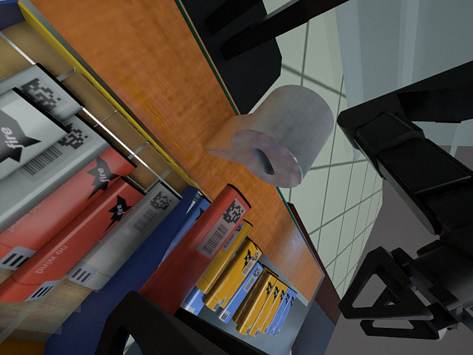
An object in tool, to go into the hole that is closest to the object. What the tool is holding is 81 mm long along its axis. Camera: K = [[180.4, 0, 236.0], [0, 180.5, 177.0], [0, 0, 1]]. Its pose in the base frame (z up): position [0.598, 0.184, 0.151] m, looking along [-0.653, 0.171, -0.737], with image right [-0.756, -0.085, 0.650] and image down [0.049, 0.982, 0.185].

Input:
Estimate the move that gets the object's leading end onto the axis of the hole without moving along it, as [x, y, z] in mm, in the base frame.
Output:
[0.1, -0.1, -1.0]
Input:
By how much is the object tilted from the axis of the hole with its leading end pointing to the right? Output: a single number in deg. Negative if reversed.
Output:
+1
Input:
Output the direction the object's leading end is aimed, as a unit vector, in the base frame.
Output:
[-0.69, -0.72, 0.03]
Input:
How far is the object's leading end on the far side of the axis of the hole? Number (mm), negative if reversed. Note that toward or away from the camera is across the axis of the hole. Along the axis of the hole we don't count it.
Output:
-0.6
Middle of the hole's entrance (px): (263, 162)
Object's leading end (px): (240, 195)
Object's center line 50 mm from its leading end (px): (184, 267)
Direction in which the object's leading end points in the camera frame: [0.60, -0.74, 0.31]
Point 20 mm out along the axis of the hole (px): (246, 184)
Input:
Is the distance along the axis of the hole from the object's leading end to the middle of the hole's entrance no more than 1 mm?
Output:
No
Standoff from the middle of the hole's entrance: 28.8 mm
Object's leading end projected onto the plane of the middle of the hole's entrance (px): (264, 162)
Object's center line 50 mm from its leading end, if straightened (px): (185, 268)
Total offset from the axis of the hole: 1.0 mm
